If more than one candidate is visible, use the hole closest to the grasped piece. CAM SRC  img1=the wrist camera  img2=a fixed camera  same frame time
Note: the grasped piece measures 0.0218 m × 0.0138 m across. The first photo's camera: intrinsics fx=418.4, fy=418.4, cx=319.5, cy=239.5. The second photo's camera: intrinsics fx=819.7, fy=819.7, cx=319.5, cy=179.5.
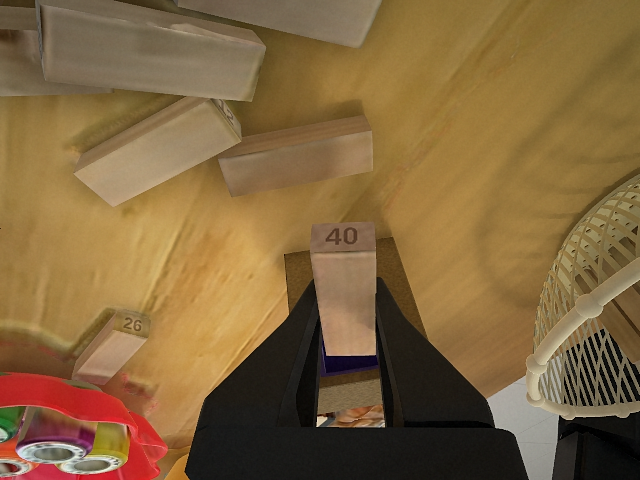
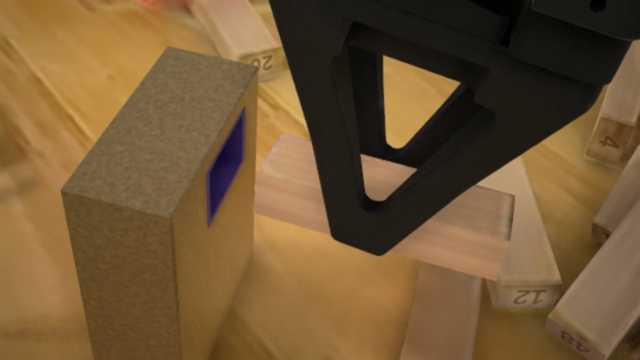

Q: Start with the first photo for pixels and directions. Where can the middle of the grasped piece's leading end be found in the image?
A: (350, 342)
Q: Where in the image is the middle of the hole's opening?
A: (350, 351)
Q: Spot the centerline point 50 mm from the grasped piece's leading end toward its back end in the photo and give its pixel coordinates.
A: (345, 268)
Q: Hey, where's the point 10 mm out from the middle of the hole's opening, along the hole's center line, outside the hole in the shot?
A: (349, 340)
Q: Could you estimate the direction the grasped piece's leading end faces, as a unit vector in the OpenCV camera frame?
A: [0.09, 0.70, 0.71]
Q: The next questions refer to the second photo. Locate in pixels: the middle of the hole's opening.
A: (226, 166)
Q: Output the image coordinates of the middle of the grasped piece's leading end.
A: (266, 172)
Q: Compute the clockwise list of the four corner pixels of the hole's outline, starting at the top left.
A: (242, 113), (241, 160), (210, 220), (209, 172)
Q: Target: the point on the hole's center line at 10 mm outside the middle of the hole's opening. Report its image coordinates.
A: (261, 174)
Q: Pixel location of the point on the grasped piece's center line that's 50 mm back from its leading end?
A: (446, 220)
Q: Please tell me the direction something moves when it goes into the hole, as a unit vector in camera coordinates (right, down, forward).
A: [-0.96, -0.23, 0.14]
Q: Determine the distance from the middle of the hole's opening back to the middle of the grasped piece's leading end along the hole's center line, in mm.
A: 12 mm
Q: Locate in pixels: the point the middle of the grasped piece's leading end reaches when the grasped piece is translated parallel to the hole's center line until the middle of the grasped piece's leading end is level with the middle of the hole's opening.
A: (226, 162)
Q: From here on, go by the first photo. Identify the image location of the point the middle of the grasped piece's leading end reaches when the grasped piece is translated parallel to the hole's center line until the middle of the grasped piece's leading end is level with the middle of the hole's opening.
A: (352, 355)
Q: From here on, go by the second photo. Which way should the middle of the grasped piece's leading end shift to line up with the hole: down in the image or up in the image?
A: Down
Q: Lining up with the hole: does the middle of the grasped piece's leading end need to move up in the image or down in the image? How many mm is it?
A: Down, 1 mm
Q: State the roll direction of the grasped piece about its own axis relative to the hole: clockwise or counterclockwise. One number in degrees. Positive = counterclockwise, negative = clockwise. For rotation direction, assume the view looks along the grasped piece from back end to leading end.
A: -9
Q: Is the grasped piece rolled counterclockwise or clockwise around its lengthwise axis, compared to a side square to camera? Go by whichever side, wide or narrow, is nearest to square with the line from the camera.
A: Counterclockwise
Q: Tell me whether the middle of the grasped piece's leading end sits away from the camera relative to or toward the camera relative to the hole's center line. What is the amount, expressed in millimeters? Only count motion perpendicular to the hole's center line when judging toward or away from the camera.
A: Toward, 2 mm
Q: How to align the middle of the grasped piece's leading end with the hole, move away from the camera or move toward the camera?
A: Away
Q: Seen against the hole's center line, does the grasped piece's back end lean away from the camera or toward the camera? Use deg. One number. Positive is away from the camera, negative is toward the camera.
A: 0
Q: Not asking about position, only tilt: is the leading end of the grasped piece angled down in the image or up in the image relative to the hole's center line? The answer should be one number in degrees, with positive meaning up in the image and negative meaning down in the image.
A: 2
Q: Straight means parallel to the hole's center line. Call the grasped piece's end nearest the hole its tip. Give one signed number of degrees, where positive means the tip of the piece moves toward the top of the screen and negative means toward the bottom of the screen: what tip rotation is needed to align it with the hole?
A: -2
